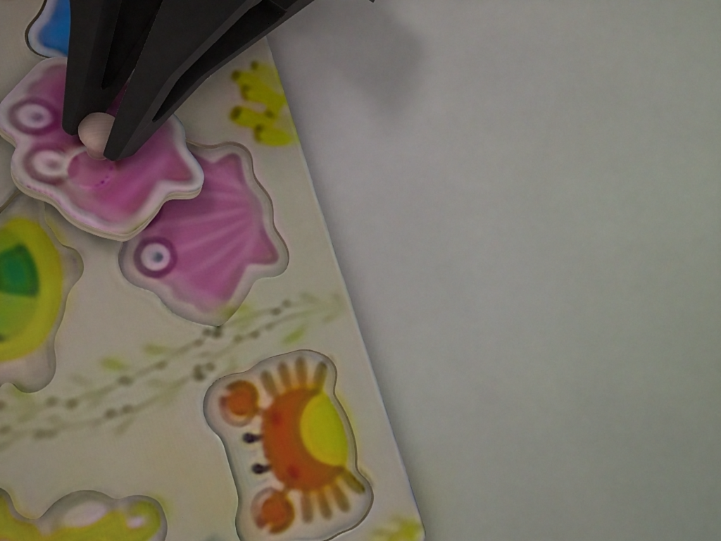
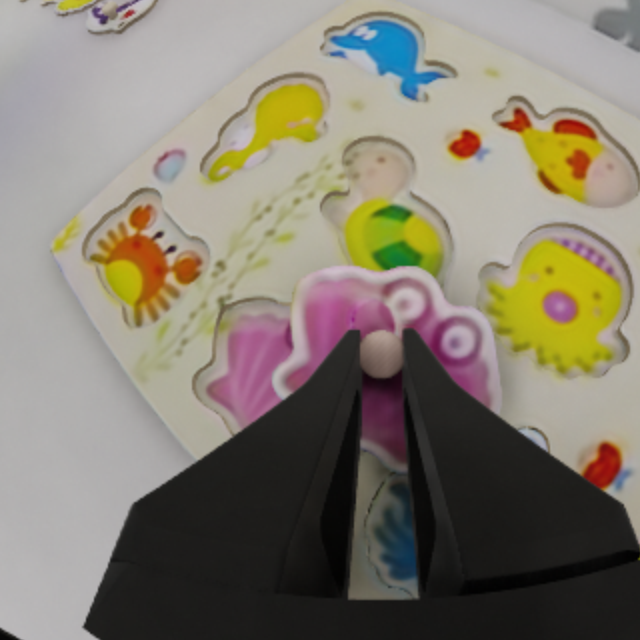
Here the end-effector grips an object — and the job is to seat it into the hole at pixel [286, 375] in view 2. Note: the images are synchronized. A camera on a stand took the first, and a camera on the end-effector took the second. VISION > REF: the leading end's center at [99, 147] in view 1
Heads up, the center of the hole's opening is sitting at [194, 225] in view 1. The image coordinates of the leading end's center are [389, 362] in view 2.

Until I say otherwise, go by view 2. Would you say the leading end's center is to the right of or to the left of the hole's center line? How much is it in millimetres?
Right, 33.2 mm
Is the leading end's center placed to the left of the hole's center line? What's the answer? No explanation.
No
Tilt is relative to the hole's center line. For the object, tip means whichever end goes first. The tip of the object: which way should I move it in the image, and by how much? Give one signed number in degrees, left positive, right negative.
-3°
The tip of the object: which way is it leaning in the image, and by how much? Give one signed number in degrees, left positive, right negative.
3°
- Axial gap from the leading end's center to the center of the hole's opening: 19.7 mm
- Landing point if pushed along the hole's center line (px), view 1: [105, 170]
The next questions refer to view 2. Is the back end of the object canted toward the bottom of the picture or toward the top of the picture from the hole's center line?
Down
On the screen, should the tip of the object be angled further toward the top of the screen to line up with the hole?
No
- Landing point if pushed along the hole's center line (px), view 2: [390, 375]
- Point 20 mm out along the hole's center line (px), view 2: [269, 362]
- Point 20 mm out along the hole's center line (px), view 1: [195, 207]
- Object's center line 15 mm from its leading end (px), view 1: [103, 114]
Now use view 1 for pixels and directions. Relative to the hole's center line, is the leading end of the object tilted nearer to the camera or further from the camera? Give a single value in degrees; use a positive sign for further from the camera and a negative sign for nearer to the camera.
-17
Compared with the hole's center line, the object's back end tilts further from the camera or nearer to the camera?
Further
